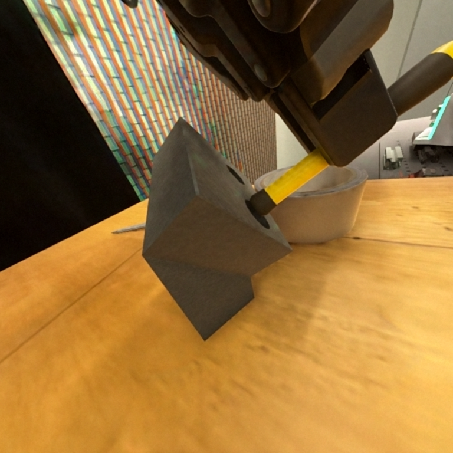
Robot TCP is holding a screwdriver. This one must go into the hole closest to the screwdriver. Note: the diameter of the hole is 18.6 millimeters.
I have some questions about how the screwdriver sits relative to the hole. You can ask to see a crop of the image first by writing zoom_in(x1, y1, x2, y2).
zoom_in(220, 130, 340, 250)
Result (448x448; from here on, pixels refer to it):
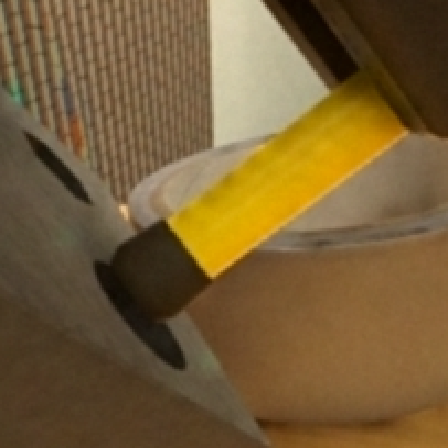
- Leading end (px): (134, 291)
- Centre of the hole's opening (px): (140, 313)
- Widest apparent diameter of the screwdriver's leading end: 88 px
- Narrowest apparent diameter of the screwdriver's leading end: 11 px
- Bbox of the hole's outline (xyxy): [93, 259, 186, 371]
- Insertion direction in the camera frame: [-0.69, 0.59, 0.41]
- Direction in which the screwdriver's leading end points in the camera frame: [-0.74, 0.58, 0.34]
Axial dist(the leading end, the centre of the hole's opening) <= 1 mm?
Yes
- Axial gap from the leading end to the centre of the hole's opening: 0.6 mm
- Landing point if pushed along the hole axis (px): (131, 293)
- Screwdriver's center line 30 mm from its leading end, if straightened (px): (335, 125)
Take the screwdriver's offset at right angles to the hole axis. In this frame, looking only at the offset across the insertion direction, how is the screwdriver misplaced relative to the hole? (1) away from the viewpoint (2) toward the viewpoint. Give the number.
1
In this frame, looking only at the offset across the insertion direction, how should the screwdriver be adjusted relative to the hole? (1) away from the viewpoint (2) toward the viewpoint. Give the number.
2
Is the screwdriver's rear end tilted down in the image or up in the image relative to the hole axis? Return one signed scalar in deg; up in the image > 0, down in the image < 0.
-2
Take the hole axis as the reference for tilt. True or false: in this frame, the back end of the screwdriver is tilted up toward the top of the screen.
False
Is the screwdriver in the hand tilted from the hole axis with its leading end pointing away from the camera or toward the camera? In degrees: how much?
Toward, 4°
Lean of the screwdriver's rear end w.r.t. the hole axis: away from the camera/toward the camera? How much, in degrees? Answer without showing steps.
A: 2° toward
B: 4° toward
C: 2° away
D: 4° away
D
